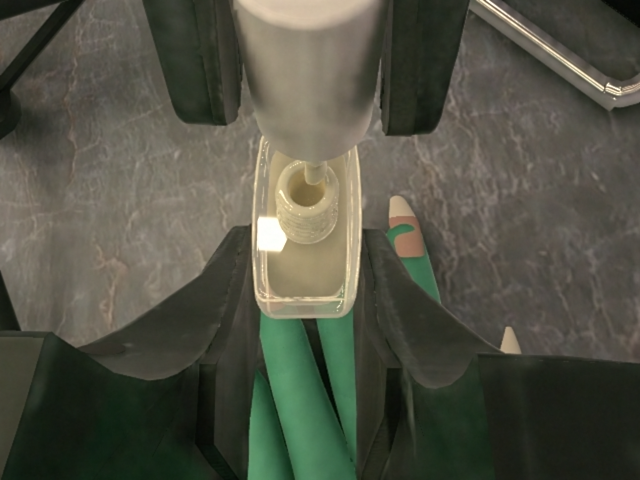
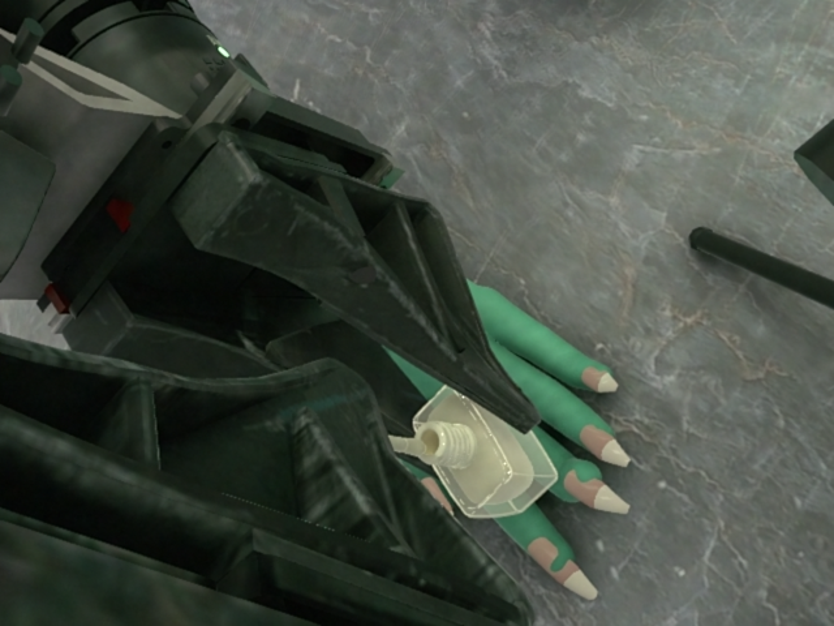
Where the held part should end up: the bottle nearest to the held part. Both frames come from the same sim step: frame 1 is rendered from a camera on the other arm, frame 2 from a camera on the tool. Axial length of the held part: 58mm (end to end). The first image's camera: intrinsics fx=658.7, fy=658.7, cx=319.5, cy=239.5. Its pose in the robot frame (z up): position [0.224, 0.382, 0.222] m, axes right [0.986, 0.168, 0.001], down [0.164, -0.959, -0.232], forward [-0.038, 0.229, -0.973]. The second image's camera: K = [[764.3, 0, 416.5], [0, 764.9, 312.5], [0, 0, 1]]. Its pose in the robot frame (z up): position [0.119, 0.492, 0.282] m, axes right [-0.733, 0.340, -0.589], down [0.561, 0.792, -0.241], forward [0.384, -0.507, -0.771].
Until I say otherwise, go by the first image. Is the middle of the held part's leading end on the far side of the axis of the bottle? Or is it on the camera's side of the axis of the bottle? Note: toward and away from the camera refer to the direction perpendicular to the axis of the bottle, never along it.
far side
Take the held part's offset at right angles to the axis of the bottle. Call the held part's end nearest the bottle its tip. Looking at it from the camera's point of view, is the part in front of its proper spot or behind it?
behind
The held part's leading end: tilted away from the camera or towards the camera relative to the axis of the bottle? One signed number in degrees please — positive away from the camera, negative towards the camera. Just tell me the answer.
-1
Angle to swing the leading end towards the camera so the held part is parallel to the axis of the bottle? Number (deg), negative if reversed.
-1
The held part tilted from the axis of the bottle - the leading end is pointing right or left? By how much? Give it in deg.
0°
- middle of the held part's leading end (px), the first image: [316, 178]
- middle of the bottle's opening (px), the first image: [306, 187]
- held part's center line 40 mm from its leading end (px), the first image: [311, 56]
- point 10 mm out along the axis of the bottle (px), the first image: [305, 167]
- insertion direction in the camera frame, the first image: [0.00, 0.23, 0.97]
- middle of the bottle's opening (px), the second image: [429, 441]
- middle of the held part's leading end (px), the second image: [423, 448]
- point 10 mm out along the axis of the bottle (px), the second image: [406, 437]
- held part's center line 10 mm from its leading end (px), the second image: [401, 444]
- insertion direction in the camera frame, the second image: [0.59, 0.24, 0.77]
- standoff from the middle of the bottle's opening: 1.4 mm
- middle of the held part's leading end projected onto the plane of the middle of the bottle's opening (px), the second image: [426, 449]
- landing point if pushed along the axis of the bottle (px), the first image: [316, 181]
